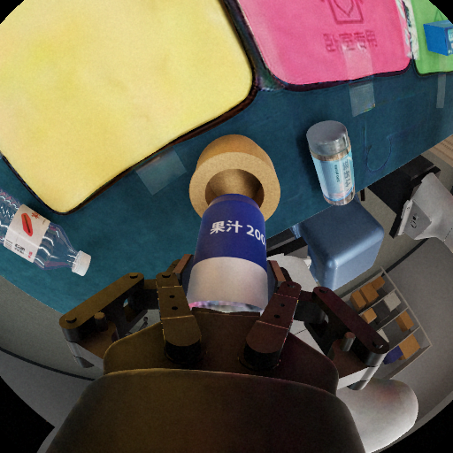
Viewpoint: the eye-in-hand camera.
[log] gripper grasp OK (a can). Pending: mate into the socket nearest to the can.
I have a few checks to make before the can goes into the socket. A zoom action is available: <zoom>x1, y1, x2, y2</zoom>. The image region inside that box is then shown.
<zoom>120, 150, 330, 360</zoom>
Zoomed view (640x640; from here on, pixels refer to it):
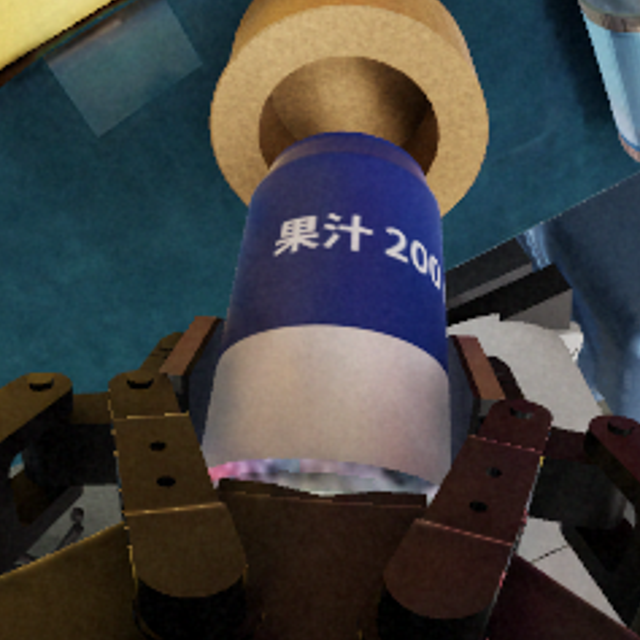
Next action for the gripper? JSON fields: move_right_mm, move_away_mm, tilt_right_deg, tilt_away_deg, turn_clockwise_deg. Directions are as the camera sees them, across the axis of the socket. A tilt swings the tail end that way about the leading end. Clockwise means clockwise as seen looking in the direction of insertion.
{"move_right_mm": -0.4, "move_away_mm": -11.0, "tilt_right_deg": 1, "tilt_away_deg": -9, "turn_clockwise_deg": 0}
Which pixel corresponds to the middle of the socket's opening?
(348, 139)
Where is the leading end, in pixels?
(346, 193)
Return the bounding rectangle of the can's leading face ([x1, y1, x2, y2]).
[266, 131, 427, 245]
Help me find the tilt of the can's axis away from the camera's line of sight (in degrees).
45°
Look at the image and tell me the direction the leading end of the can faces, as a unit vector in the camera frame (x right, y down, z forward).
[0.08, -0.75, 0.66]
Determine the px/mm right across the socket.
3.2
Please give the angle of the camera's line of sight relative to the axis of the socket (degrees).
31°
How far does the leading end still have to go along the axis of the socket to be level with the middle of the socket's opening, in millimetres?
14 mm
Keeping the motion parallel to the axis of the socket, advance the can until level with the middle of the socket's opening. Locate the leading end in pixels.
(347, 168)
